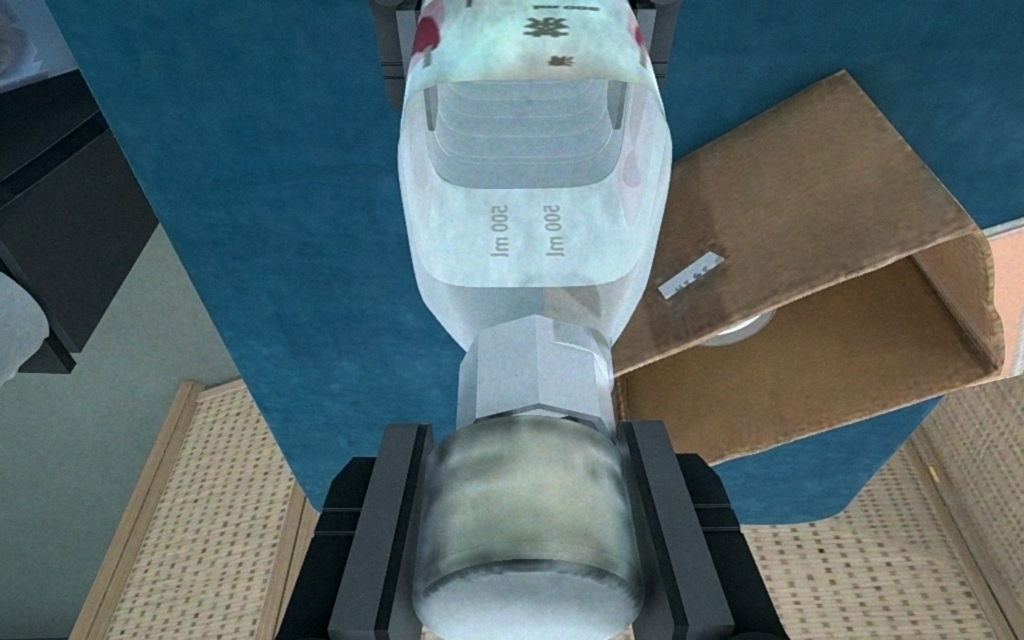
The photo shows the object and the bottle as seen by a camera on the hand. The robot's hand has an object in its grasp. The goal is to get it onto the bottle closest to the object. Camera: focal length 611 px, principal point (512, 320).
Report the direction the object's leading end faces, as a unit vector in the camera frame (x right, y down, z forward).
[-0.01, -0.68, 0.74]
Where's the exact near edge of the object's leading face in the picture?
(521, 413)
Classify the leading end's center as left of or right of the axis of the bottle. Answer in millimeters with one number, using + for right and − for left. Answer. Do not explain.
-2.1
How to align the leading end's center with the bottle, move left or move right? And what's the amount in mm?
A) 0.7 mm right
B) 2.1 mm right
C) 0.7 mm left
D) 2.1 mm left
B
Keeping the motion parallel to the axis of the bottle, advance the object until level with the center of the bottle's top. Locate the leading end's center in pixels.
(524, 455)
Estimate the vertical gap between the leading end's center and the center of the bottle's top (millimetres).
4.0 mm
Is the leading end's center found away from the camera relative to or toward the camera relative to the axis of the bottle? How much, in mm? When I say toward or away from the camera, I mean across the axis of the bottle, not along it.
away, 1.5 mm
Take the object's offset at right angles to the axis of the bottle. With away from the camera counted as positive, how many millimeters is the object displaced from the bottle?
1.5 mm
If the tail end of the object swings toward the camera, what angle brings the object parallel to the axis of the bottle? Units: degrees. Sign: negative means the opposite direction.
-4.7
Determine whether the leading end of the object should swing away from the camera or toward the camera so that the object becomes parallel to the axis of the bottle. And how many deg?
toward, 4.7 degrees
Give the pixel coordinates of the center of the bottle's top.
(536, 450)
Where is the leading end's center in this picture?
(524, 478)
